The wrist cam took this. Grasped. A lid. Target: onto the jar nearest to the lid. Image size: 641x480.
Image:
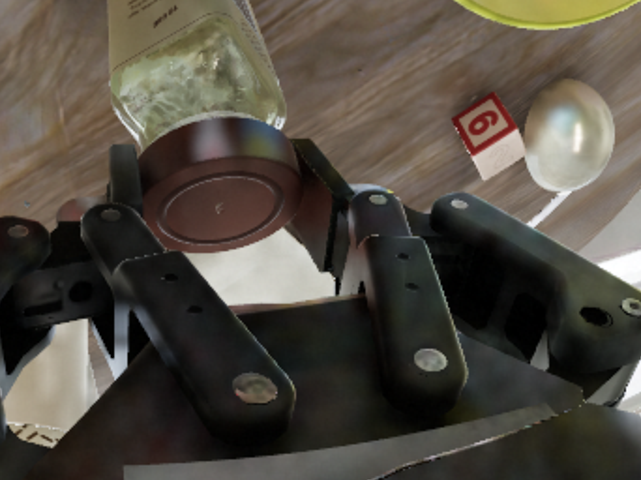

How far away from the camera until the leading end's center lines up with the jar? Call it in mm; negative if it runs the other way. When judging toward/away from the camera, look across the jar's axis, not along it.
+0.1

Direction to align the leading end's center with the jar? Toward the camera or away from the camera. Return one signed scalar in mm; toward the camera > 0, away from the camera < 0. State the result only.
-0.1

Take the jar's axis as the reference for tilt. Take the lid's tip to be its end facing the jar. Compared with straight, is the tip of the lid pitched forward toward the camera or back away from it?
The tip is pitched forward toward the camera.

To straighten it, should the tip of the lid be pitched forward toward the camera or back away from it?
The tip should be pitched back away from the camera.
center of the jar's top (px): (212, 162)
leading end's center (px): (213, 172)
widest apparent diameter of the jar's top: 139 px
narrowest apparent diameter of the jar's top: 92 px
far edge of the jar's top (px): (220, 205)
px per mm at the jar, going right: 3.7
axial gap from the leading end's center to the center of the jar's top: 3.8 mm
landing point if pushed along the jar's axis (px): (212, 162)
